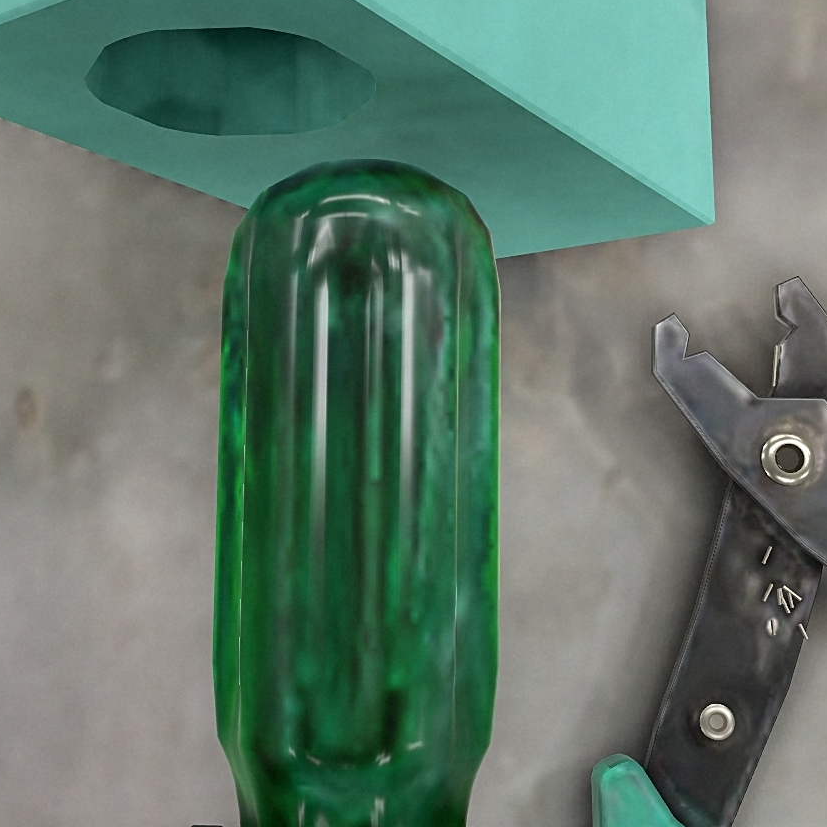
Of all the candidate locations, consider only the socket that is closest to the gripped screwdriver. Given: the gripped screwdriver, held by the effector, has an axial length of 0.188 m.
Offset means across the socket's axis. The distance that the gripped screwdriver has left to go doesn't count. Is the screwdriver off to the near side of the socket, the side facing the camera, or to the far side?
far
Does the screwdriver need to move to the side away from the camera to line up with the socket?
No
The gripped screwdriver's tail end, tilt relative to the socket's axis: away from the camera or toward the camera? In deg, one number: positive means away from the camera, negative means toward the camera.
+0.7
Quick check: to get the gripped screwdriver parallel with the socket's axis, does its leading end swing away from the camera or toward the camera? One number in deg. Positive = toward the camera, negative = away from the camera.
-0.7
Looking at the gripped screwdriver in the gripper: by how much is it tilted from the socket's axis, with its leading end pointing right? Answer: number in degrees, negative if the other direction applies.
+0.3
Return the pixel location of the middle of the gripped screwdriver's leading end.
(363, 171)
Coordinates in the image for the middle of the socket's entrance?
(231, 87)
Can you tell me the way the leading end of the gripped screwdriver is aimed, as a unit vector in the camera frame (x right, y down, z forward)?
[0.01, -0.99, 0.17]
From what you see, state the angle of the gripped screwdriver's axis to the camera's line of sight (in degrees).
72.5°
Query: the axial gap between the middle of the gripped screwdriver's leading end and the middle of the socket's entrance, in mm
7.0 mm
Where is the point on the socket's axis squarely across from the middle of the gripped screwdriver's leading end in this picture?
(229, 163)
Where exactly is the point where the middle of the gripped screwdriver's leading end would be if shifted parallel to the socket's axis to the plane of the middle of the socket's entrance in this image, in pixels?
(364, 96)
